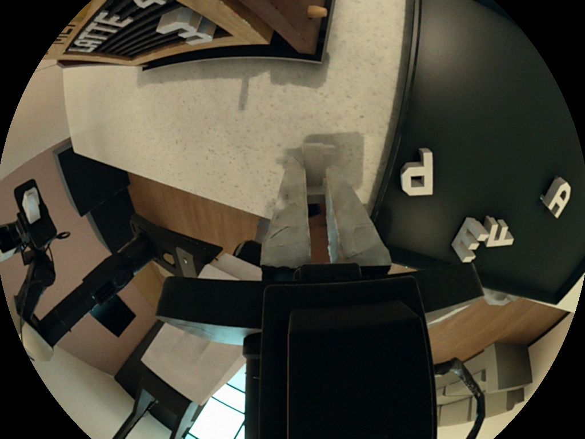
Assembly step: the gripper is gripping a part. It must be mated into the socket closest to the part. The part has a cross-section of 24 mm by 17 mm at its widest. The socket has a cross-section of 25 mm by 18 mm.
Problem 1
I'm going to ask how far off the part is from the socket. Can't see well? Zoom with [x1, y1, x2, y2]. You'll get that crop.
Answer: [250, 140, 380, 270]
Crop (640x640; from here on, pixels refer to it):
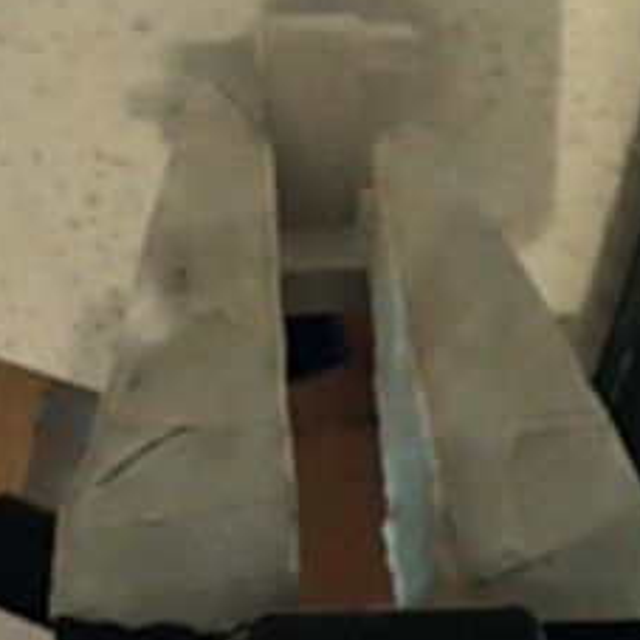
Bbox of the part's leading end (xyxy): [260, 214, 418, 316]
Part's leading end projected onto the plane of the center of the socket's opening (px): (344, 311)
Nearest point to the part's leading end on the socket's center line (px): (250, 283)

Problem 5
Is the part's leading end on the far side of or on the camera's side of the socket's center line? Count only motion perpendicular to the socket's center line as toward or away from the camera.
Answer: Far side

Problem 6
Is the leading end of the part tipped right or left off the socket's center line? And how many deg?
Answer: 10° left

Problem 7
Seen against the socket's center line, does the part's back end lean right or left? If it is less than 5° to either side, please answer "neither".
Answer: Right

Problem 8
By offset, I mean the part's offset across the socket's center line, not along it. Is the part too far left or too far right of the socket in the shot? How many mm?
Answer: Right, 10.6 mm

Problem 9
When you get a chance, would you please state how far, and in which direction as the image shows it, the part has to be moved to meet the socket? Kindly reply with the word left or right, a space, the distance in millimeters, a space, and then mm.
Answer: left 10.6 mm

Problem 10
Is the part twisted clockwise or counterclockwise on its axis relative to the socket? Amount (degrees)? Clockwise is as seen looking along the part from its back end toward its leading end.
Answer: 0°

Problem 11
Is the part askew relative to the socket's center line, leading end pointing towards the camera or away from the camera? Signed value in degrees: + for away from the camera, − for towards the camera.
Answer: 7
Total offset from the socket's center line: 10.7 mm
